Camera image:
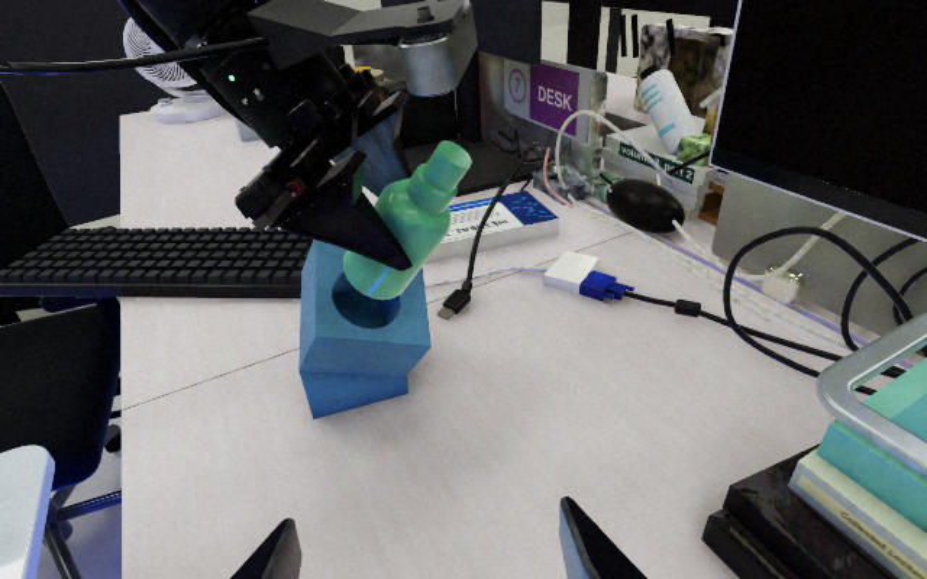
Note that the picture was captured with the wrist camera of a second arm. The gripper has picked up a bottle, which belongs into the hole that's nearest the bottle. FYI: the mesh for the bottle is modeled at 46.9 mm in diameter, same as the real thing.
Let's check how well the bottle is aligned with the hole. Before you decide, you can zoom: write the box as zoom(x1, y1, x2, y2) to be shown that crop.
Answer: zoom(250, 130, 540, 420)
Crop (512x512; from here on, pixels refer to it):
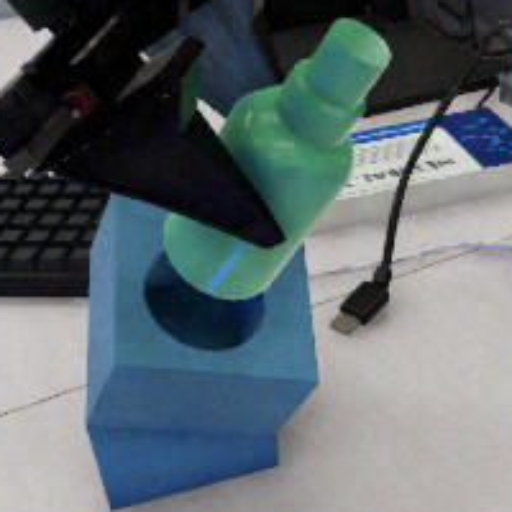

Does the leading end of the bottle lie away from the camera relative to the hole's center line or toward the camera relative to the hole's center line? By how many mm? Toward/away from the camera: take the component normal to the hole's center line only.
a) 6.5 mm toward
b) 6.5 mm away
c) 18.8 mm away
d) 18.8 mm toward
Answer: a

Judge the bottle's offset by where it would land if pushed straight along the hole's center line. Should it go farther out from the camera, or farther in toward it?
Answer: Farther out from the camera, 6.5 mm.

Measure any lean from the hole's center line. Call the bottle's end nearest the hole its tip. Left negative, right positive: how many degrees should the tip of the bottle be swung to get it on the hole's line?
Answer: 4°

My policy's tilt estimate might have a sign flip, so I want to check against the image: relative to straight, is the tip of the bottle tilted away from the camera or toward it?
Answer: The tip is tilted toward the camera.
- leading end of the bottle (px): (218, 253)
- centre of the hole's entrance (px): (206, 295)
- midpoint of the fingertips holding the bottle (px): (286, 202)
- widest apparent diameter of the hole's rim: 125 px
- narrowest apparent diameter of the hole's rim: 101 px
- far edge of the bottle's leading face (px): (237, 218)
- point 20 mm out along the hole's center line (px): (220, 271)
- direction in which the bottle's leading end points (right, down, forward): [-0.51, 0.58, 0.63]
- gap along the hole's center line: 38.3 mm
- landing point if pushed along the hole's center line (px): (191, 301)
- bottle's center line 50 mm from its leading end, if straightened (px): (260, 176)
